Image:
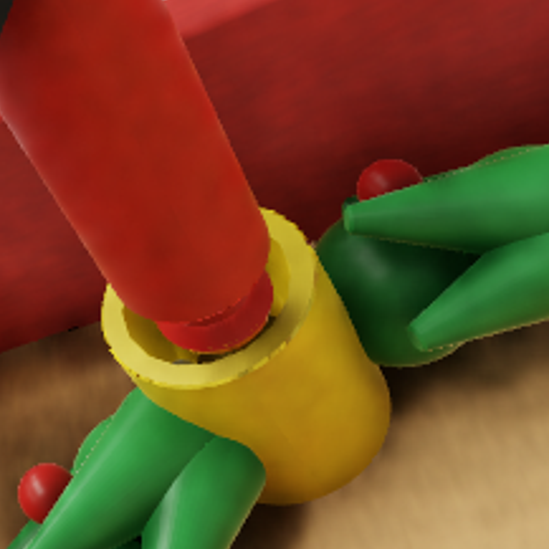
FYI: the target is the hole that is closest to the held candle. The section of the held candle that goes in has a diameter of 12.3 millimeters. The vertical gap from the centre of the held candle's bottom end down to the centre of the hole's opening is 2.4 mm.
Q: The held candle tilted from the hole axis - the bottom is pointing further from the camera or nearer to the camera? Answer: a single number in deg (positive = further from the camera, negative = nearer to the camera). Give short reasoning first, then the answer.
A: If it were straight, the held candle would be seen about 39° from end-on
It's seen about 36° from end-on
Its top leans 39 - 36 = 3° nearer to the camera, so its bottom points further from the camera
=> 3
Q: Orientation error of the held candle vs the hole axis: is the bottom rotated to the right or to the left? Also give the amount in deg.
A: Left, 3°
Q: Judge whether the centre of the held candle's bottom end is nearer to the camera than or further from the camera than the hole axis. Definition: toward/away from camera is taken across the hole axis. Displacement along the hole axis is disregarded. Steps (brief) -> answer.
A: Bottom at (217, 308), hole at (203, 290)
Gap along the axis ≈ 2.4 mm
Pushed straight in, it lands at (225, 321)
Its miss has a component of 37.1 px nearer to the camera
Scale that way ≈ 7.39 px/mm
Offset = 37.1 / 7.39 = 5.0 mm
=> Nearer
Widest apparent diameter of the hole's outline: 173 px
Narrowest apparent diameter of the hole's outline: 132 px
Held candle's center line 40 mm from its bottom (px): (77, 52)
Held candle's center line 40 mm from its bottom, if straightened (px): (44, 52)
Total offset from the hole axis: 5.0 mm
